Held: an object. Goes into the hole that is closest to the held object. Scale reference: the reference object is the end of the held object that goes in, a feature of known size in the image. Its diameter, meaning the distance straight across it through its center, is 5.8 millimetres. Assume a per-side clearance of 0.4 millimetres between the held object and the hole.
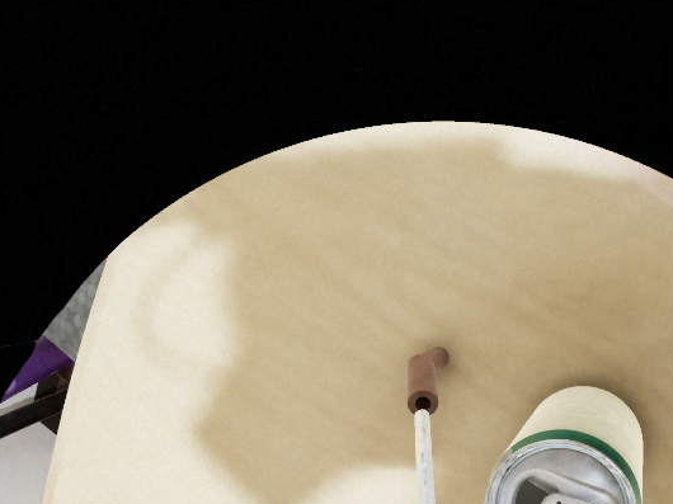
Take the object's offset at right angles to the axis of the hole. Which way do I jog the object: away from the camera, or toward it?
away
